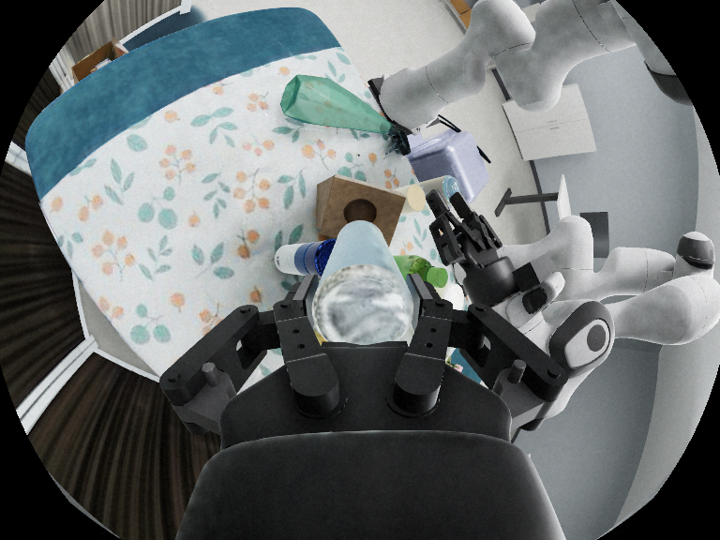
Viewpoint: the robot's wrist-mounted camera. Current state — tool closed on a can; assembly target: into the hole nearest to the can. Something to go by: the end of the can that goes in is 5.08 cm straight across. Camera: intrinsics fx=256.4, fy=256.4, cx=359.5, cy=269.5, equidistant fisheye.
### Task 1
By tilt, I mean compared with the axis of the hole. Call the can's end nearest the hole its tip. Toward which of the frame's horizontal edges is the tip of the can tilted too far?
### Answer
Toward the bottom edge
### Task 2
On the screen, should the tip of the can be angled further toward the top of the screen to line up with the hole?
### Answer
Yes
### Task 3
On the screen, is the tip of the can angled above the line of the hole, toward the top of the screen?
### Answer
No
